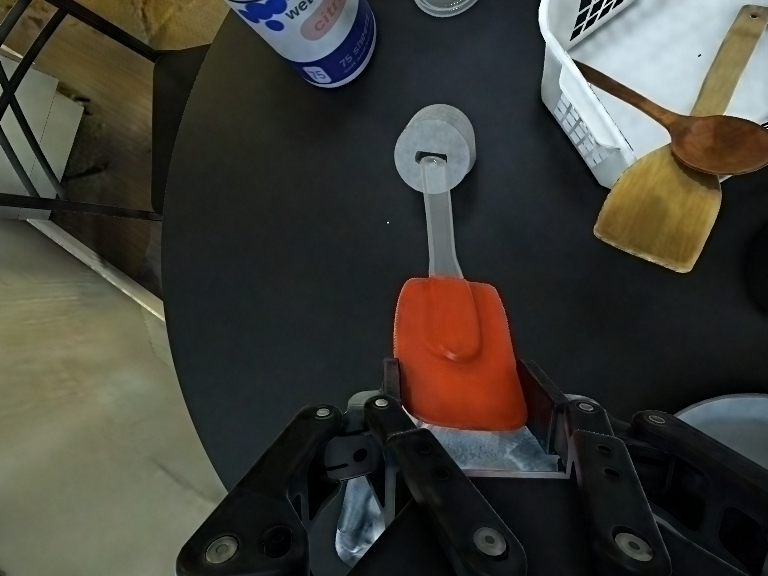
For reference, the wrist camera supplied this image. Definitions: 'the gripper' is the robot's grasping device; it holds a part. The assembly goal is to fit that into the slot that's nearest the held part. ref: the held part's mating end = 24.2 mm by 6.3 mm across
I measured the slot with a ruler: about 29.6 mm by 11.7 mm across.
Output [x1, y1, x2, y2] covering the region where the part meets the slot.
[380, 120, 480, 220]
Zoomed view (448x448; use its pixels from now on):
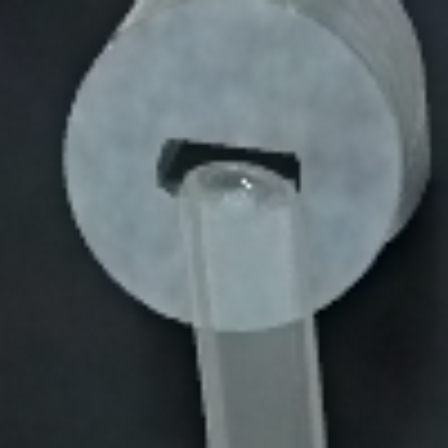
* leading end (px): (234, 171)
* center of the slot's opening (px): (228, 174)
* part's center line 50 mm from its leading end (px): (249, 289)
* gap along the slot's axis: 3.1 mm
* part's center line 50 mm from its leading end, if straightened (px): (183, 281)
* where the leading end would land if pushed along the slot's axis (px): (236, 165)
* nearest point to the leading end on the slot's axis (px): (225, 180)
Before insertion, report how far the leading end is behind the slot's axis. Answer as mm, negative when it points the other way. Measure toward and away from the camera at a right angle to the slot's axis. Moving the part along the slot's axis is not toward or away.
-2.5
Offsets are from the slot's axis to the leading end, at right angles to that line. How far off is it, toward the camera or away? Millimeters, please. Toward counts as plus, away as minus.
+2.5 mm
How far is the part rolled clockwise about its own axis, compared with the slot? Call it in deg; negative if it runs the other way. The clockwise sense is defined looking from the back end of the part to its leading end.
3
